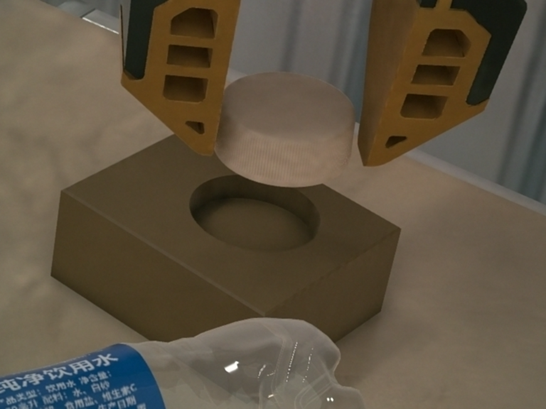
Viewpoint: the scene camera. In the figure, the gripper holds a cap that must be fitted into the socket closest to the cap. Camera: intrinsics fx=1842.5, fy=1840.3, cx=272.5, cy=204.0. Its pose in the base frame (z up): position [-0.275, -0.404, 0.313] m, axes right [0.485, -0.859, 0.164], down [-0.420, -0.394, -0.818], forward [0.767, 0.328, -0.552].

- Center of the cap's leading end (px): [282, 149]
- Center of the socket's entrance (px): [255, 212]
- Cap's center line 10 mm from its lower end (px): [286, 116]
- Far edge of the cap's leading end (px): [288, 114]
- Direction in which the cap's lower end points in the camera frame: [-0.11, 0.83, 0.55]
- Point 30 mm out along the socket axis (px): [272, 120]
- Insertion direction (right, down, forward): [-0.16, 0.82, 0.55]
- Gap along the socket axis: 31 mm
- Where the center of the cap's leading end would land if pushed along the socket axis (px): [262, 246]
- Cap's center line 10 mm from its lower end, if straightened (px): [288, 116]
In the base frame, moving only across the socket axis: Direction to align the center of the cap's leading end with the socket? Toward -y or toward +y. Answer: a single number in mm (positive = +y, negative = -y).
+10
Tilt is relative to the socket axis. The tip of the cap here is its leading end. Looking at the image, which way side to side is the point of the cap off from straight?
Right
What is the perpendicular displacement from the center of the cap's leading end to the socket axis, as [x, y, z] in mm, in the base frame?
[12.7, 9.7, 0.0]
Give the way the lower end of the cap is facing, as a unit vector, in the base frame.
[0.03, -0.05, -1.00]
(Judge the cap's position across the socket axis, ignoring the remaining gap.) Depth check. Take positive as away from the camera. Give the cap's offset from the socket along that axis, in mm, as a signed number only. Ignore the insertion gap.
-16
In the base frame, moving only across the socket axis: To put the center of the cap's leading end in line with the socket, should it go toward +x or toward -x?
+x
